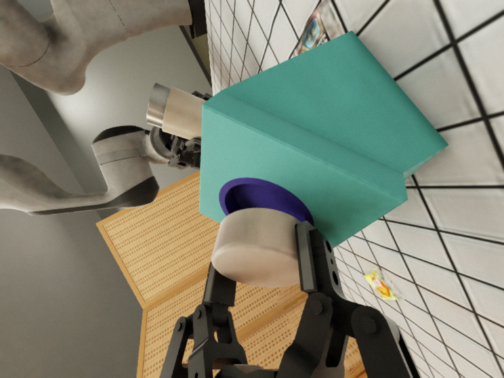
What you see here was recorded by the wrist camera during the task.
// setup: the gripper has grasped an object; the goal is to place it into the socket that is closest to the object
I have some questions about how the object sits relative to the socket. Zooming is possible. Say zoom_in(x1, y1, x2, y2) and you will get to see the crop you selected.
zoom_in(170, 130, 370, 330)
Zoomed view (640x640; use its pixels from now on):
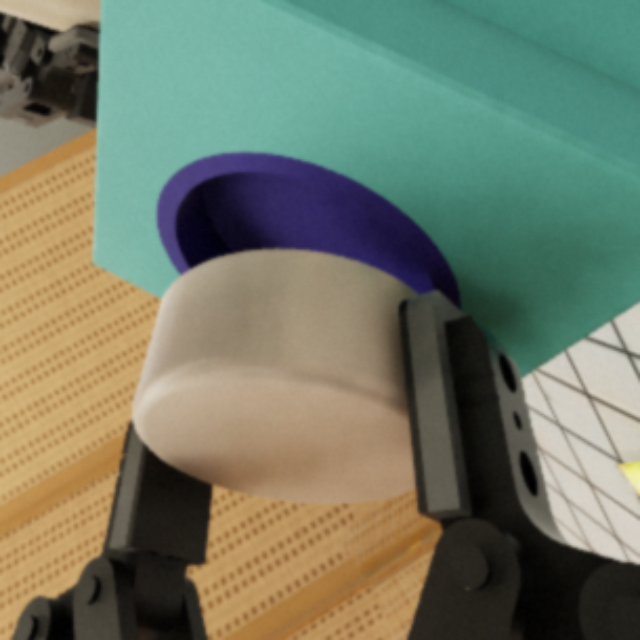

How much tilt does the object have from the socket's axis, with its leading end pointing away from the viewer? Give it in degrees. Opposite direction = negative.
3.9

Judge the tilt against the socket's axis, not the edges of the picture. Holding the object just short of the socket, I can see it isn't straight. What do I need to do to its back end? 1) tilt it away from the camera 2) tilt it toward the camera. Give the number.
1

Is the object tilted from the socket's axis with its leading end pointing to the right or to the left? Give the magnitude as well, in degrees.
15.2° left

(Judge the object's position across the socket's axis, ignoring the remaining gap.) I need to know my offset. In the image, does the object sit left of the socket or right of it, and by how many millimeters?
Right of it, 6 mm

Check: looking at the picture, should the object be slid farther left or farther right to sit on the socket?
Farther left
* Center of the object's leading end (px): (297, 335)
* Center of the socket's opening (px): (296, 275)
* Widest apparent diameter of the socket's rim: 278 px
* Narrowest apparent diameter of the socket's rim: 156 px
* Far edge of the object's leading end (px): (270, 395)
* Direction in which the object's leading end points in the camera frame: [0.12, -0.71, 0.69]
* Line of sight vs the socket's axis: 56.3°
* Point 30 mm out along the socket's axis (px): (248, 381)
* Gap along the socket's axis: 15 mm
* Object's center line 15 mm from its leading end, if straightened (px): (272, 393)
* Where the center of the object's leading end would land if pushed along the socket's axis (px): (318, 284)
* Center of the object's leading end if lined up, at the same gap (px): (273, 325)
